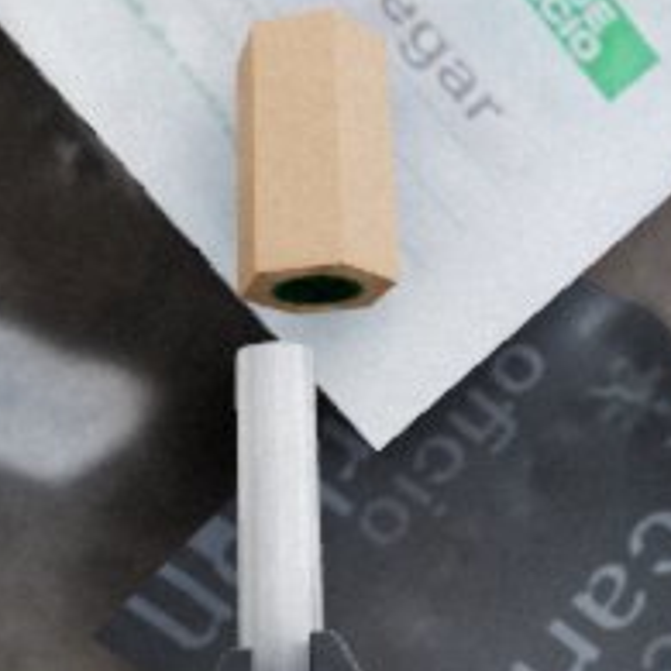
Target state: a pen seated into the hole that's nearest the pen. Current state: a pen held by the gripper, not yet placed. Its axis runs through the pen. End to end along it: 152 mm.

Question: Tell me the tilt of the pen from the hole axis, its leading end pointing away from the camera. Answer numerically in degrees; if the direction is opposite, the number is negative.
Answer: 0
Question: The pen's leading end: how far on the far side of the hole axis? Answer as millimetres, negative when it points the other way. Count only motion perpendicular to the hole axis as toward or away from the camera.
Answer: 1.9
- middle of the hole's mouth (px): (317, 291)
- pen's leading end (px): (275, 353)
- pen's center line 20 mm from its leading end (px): (278, 506)
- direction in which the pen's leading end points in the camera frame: [-0.02, -0.96, 0.27]
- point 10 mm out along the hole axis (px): (319, 364)
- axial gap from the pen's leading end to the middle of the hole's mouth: 7.8 mm
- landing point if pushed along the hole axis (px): (274, 296)
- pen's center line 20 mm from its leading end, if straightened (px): (278, 506)
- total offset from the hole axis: 6.0 mm
